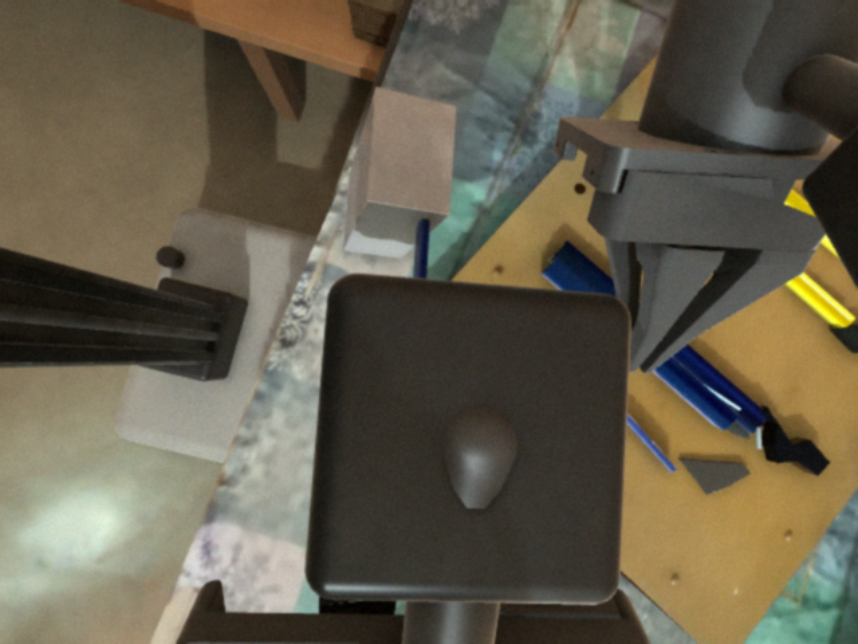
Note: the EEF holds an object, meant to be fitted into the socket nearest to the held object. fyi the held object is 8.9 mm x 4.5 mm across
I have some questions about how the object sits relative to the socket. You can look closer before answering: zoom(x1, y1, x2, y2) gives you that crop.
zoom(350, 170, 490, 310)
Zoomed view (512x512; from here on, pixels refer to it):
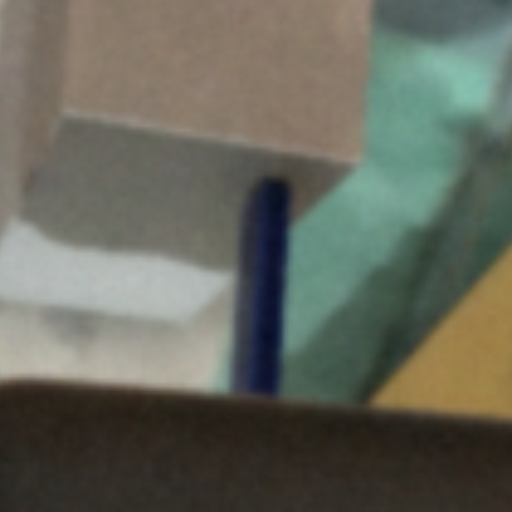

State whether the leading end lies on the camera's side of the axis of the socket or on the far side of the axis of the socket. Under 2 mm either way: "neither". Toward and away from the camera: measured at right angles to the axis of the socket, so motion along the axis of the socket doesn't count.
Camera's side

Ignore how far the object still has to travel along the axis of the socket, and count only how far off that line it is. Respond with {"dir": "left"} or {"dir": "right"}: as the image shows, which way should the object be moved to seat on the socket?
{"dir": "right"}

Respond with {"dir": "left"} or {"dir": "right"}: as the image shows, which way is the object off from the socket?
{"dir": "left"}

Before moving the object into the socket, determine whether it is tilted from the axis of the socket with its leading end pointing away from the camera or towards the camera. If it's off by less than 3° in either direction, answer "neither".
Away

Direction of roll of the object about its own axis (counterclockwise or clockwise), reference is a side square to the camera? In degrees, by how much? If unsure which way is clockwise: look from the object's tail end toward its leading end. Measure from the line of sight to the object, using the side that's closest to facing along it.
Can't tell exactly from this view: somewhere between 35° clockwise and 1° counterclockwise. A closer look or another angle would help.

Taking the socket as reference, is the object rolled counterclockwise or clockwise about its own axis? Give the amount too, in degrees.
Hard to tell from this view: probably between 10° clockwise and 26° counterclockwise. I'd look again from closer, or from another side.

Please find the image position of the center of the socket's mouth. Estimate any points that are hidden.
(276, 191)

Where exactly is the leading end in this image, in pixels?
(266, 195)

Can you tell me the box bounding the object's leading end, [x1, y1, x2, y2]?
[240, 178, 293, 211]

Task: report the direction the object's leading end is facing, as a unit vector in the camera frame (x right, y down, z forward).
[0.05, -0.97, 0.25]

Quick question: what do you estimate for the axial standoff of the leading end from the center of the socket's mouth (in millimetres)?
1.9 mm

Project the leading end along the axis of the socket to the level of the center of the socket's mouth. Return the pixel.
(267, 181)

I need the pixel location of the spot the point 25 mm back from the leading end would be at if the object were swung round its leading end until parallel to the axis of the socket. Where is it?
(255, 372)

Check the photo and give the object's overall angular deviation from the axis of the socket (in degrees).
9°
